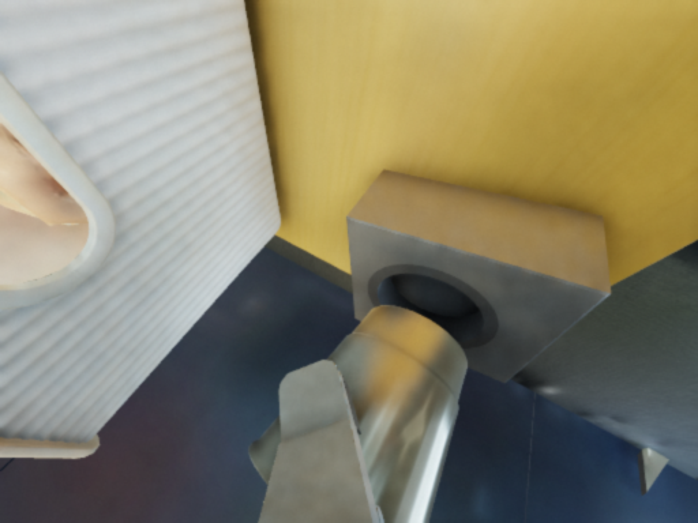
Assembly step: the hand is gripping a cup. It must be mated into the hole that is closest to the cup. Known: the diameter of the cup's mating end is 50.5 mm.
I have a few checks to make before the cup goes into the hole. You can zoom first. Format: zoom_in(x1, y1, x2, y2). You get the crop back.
zoom_in(300, 223, 600, 523)
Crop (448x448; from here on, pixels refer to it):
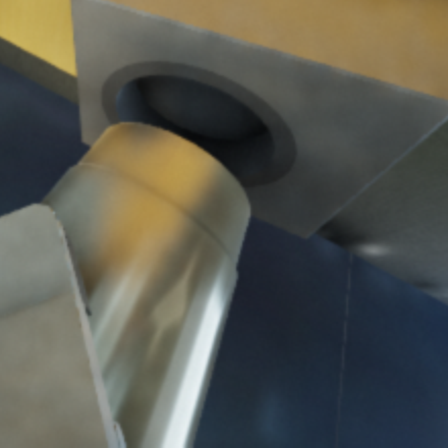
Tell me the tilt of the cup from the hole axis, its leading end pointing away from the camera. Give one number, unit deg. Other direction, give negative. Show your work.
If it were straight, the cup would be seen about 63° from end-on
It's seen about 66° from end-on
Its back end leans 66 - 63 = 3° farther from the camera, so its leading end points closer to the camera
So: -3
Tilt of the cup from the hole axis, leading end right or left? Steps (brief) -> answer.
Leading end at (172, 171)
30 mm back along its center line: (124, 261)
If it were straight, that would be at (135, 266)
The difference has a component of 13.0 px left
At about 3.92 px/mm, that's 13.0 / 3.92 = 3.3 mm
Its back end leans asin(3.3 / 30) = 6° that way, so its leading end points right
So: right
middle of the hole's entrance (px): (188, 130)
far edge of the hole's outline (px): (174, 164)
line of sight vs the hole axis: 57°
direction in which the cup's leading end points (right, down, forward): [0.56, -0.67, 0.49]
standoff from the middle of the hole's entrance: 16.2 mm
